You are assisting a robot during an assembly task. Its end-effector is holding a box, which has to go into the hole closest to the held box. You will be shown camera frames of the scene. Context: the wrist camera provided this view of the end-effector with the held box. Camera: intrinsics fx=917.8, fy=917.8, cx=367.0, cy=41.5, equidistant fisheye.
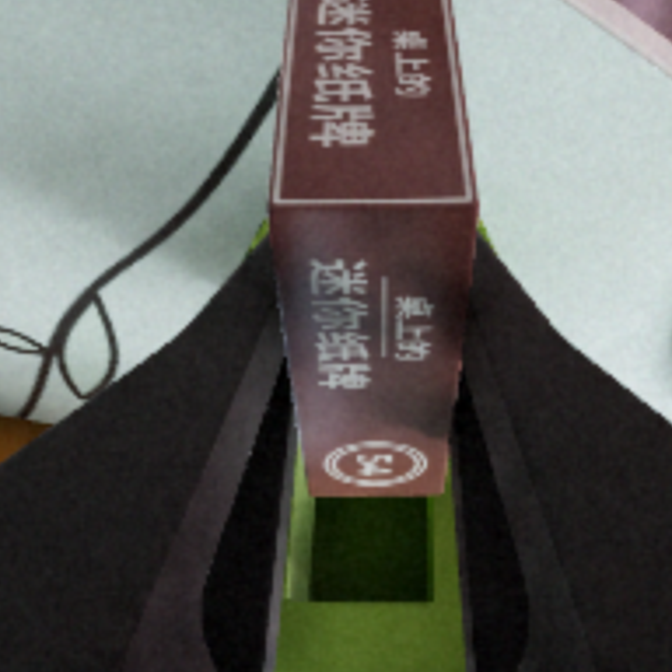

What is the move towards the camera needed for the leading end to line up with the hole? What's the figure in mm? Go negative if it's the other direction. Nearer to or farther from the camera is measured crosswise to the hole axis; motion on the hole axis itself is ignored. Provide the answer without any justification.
+4.8
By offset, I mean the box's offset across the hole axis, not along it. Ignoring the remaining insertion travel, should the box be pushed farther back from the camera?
No.
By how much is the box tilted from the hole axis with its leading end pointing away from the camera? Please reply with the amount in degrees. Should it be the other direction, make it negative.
+1
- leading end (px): (374,377)
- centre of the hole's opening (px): (363,480)
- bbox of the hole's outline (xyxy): [285, 372, 434, 603]
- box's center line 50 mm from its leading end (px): (371,141)
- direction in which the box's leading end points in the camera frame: [0.01, 0.79, 0.61]
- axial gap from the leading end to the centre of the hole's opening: 26.1 mm
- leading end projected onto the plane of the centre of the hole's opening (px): (377,456)
